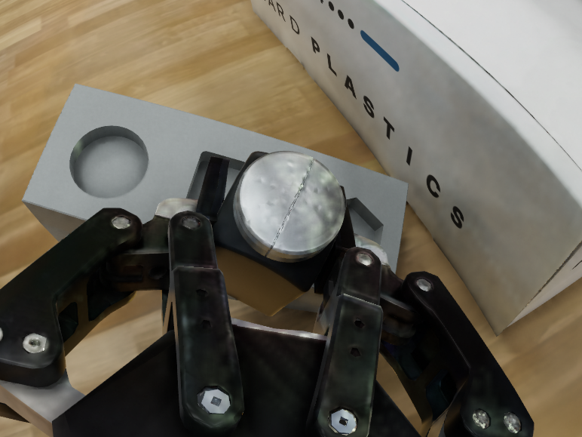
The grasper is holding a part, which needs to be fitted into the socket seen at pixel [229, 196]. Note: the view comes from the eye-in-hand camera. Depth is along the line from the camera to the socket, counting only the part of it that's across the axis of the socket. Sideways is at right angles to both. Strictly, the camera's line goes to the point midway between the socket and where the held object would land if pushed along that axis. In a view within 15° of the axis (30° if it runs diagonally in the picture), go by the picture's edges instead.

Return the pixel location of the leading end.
[251, 260]
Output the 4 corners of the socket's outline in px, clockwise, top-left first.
[202, 149], [278, 172], [259, 245], [178, 221]
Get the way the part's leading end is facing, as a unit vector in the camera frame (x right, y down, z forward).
[-0.09, 0.29, 0.95]
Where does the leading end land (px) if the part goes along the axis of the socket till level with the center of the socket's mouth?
[248, 265]
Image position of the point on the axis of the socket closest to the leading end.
[232, 188]
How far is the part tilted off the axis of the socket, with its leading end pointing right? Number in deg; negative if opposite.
1
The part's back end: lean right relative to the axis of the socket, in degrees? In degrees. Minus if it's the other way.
-1
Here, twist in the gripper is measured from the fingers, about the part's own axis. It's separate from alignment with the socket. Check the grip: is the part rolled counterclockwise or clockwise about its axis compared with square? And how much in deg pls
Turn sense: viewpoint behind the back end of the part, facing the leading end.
Clockwise, 16 deg
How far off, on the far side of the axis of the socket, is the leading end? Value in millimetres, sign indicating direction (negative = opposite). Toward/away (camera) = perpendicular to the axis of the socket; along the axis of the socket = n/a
-25
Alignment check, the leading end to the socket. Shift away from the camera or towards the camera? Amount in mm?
Away, 25 mm
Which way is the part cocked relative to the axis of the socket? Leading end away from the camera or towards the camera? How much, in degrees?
Towards, 1 deg
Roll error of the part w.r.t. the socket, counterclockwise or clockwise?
Clockwise
